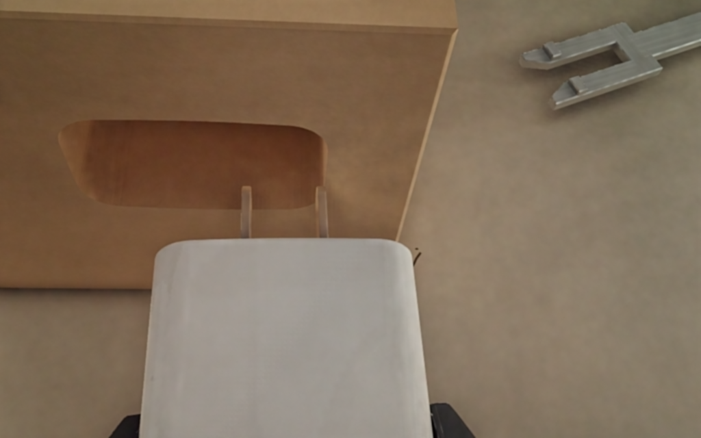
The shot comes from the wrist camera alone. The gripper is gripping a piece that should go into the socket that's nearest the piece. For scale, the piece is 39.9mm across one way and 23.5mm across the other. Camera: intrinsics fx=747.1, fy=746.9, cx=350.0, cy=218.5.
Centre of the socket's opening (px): [199, 169]
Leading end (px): [283, 190]
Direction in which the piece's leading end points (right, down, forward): [-0.06, -0.85, 0.52]
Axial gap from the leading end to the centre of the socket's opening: 1.3 mm
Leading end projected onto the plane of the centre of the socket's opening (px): [283, 184]
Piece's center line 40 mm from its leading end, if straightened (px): [278, 421]

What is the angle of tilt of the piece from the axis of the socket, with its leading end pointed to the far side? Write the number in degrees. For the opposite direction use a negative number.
2

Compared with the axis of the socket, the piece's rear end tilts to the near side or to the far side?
Near side

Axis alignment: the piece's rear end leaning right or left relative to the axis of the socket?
Right

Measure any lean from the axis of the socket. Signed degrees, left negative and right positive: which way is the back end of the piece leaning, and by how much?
+2°

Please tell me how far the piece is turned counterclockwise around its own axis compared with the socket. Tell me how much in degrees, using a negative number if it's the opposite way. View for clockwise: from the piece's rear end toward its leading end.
0

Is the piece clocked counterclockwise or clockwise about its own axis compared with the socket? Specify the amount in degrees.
0°

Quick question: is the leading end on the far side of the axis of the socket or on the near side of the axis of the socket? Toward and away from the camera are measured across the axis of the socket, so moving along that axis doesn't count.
Far side

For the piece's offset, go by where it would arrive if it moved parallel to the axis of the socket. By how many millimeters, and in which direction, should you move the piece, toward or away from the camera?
3.2 mm toward the camera
